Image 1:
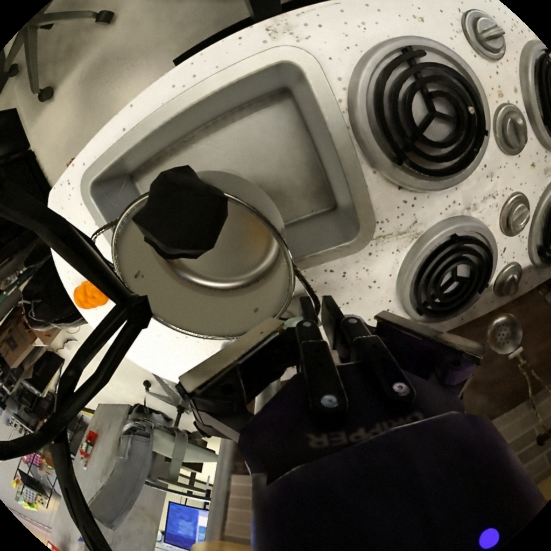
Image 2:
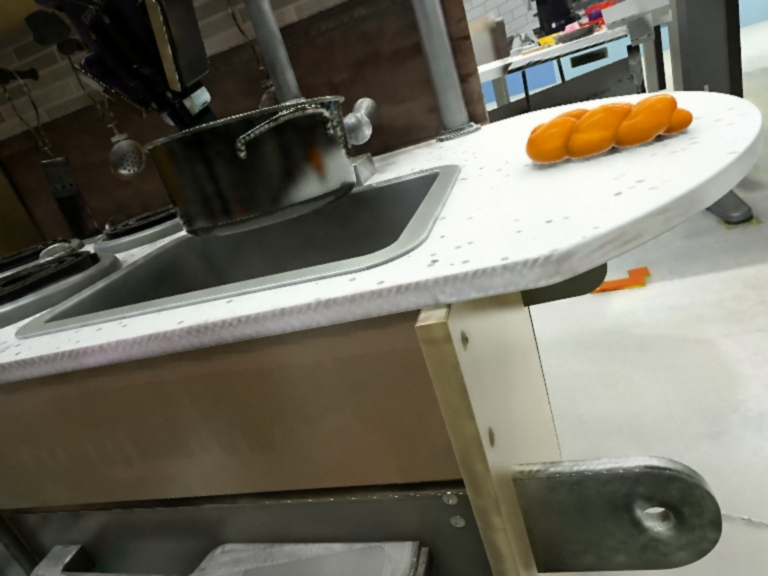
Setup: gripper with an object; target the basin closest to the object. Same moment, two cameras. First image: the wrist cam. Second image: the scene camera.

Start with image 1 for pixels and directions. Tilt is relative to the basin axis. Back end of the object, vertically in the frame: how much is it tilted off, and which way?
5°, down
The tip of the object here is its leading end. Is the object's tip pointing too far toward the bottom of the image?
No
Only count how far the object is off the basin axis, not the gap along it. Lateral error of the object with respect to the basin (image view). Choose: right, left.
Right
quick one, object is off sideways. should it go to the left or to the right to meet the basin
to the left
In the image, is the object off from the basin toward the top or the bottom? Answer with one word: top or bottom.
bottom
